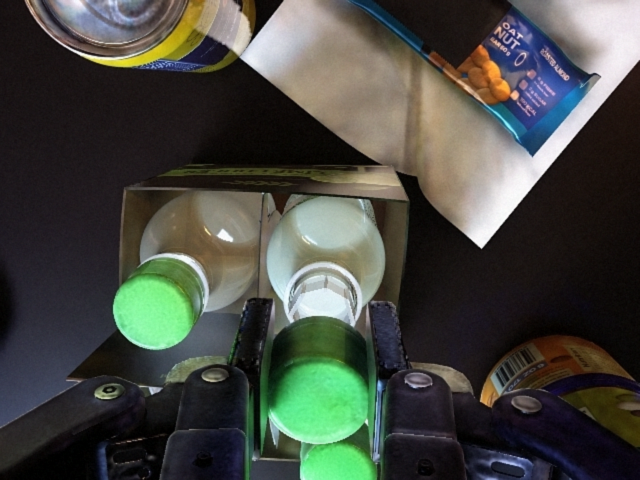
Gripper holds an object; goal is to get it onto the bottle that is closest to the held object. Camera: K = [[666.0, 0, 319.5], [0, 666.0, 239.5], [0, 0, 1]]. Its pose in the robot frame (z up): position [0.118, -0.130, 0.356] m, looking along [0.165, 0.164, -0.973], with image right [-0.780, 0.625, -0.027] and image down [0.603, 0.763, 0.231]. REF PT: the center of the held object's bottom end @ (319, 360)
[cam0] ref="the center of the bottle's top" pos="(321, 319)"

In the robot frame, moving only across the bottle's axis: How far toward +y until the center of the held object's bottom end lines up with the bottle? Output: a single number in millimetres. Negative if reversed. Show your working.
Move to the right ≈ -0.2 mm, along [-0.74, 0.67, 0.00]
Move away from the viewer ≈ 2.6 mm, along [0.67, 0.74, 0.00]
y: -0.2 × 0.67 + 2.6 × 0.74 = 1.8 mm
So: 1.8
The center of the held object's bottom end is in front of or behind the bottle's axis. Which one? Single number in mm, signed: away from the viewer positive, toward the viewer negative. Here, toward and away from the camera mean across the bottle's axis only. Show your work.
Leading end at (319, 360), bottle at (321, 319)
Gap along the axis ≈ 36.8 mm
Pushed straight on, it lands at (322, 311)
Its miss has a component of 8.2 px toward the viewer
Scale that way ≈ 3.09 px/mm
Offset = 8.2 / 3.09 = 2.7 mm
So: -2.7
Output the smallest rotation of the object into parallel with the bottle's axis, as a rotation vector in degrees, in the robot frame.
[7, -5, 0]
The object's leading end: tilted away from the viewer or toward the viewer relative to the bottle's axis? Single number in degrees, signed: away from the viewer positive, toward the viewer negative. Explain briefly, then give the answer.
Leading end at (319, 360)
10 mm back along its center line: (318, 383)
If it were straight, that would be at (318, 377)
The difference has a component of 5.8 px away from the viewer
At about 3.88 px/mm, that's 5.8 / 3.88 = 1.5 mm
Its tail end leans asin(1.5 / 10) = 9° that way, so its leading end points toward the viewer
So: -9
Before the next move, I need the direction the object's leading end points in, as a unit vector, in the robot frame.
[-0.09, -0.12, -0.99]
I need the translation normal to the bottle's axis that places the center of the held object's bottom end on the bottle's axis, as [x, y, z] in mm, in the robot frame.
[1.9, 1.8, 0.0]
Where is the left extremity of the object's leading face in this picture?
(268, 357)
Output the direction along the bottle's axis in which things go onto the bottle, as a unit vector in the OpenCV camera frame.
[0.03, -0.23, 0.97]
